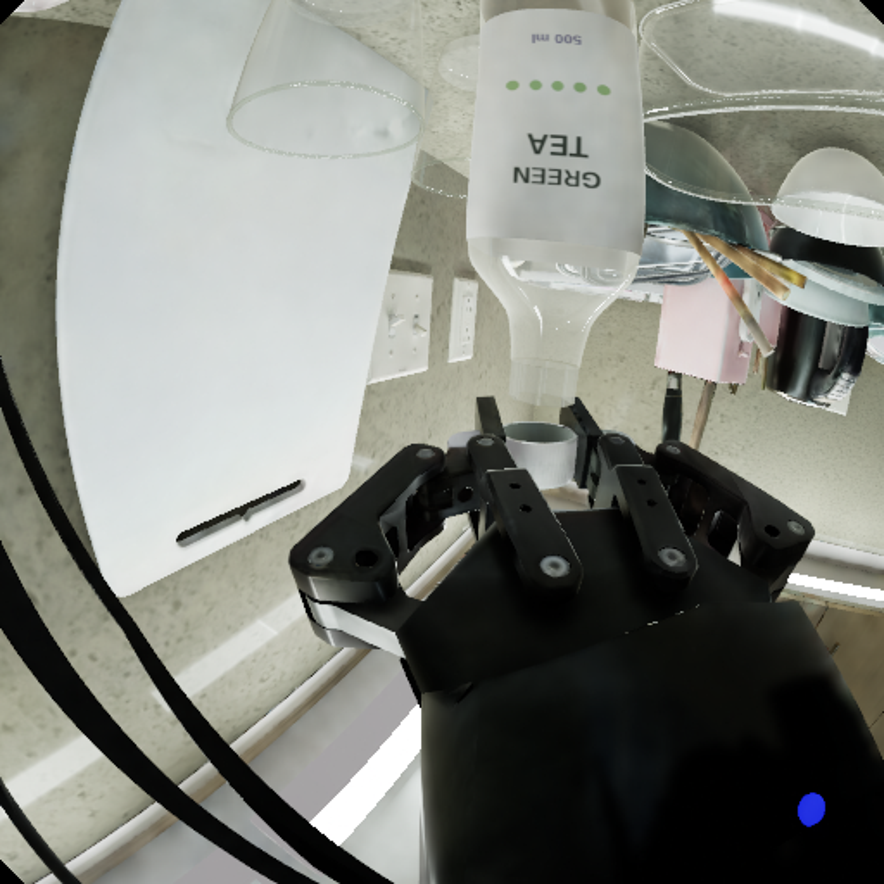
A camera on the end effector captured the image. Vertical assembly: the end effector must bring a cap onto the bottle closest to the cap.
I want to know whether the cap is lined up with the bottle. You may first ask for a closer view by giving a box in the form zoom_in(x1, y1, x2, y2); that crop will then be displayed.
zoom_in(420, 340, 600, 520)
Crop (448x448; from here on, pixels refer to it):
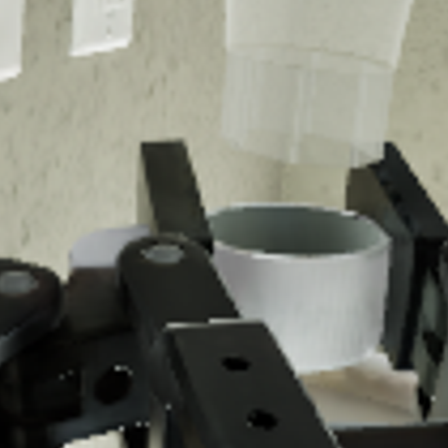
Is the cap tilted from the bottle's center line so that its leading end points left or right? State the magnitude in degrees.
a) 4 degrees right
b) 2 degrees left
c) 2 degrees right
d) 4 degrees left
d
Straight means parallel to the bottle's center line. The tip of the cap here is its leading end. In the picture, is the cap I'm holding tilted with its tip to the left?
Yes
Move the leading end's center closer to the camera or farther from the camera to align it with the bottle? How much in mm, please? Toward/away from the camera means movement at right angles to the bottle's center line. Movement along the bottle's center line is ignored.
Can't tell exactly from this view: probably between 5.0 mm closer and 9.0 mm farther. A closer look or another angle would help.
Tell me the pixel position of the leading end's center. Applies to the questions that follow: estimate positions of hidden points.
[290, 228]
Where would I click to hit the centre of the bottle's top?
[300, 146]
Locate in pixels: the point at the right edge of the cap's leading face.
[391, 235]
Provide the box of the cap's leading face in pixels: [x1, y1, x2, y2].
[189, 202, 391, 261]
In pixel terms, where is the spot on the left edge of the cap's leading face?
[189, 222]
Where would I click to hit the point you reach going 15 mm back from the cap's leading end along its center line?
[284, 323]
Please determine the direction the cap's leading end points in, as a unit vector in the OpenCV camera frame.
[-0.01, -0.95, -0.31]
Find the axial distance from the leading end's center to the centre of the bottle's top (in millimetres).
11.1 mm
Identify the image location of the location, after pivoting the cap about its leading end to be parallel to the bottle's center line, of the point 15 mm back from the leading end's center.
[276, 322]
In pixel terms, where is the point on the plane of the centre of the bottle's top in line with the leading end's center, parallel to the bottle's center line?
[299, 155]
